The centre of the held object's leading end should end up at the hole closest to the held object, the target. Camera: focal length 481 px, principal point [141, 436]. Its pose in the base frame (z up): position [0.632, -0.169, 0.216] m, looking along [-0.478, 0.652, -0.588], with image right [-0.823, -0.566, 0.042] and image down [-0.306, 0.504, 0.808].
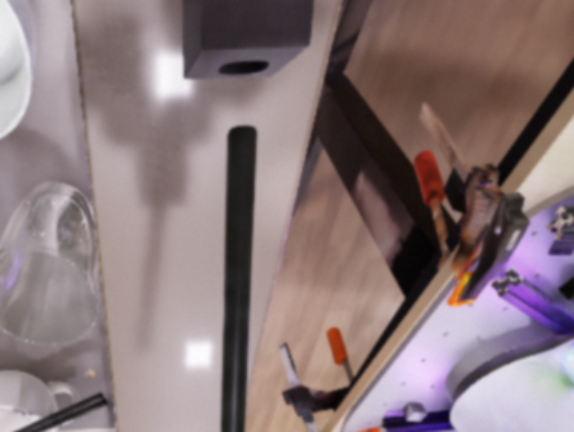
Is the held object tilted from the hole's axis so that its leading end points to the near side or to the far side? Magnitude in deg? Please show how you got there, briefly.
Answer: Leading end at [242, 127]
50 mm back along its center line: [236, 322]
If it were straight, that would be at [234, 319]
The difference has a component of 4.4 px to the near side
At about 0.7 px/mm, that's 4.4 / 0.7 = 6.3 mm
Its back end leans asin(6.3 / 50) = 7° that way, so its leading end points to the far side
Answer: Far side, 7 deg

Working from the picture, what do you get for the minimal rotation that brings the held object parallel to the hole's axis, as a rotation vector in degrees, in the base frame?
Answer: [-6, -5, 1]

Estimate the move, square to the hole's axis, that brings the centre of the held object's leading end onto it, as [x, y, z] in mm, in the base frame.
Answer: [-3.5, 2.4, -7.2]

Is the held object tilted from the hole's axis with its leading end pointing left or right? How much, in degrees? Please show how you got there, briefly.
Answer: Leading end at [242, 127]
50 mm back along its center line: [236, 322]
If it were straight, that would be at [234, 319]
The difference has a component of 1.5 px right
At about 3.38 px/mm, that's 1.5 / 3.38 = 0.4 mm
Its back end leans asin(0.4 / 50) = 0° that way
Answer: 0 deg

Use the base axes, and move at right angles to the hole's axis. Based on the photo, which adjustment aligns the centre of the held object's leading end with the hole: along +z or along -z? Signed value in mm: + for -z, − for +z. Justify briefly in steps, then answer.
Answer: Move right ≈ -0.3 mm, along [-0.73, -0.65, 0.18]
Move to the far side ≈ 8.3 mm, along [-0.44, 0.26, -0.86]
z: -0.3 × 0.18 + 8.3 × -0.86 = -7.2 mm
Answer: +7.2

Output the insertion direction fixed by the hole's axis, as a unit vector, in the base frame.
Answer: [0.51, -0.71, -0.48]

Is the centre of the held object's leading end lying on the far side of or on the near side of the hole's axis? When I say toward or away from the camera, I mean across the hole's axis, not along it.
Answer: Near side

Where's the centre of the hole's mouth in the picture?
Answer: [243, 68]

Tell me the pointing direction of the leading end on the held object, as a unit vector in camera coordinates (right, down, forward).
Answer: [-0.03, -0.95, -0.31]

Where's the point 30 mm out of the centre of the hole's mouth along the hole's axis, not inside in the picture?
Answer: [238, 194]

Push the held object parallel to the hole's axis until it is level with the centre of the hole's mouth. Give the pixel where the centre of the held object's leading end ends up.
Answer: [244, 59]
